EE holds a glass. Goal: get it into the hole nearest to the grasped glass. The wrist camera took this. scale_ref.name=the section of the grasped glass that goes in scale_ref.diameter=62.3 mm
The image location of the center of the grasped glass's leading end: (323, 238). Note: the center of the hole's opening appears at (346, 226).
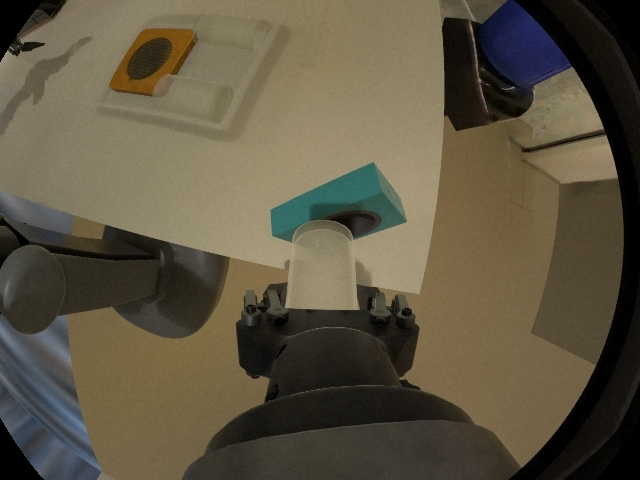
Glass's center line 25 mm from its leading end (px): (322, 258)
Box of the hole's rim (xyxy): [317, 213, 375, 237]
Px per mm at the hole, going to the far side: 0.4
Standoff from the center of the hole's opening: 10 mm
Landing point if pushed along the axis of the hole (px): (321, 229)

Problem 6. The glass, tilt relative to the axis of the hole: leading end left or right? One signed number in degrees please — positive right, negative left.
7

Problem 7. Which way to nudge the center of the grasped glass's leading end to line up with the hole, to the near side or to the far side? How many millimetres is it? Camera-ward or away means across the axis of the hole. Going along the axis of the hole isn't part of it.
Hard to tell from this view: somewhere between 1 mm to the near side and 11 mm to the far side. I'd look again from closer, or from another side.

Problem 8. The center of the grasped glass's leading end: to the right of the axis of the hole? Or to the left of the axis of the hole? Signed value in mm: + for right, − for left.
-27

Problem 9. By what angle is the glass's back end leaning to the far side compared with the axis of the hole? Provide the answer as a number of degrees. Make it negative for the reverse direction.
-18
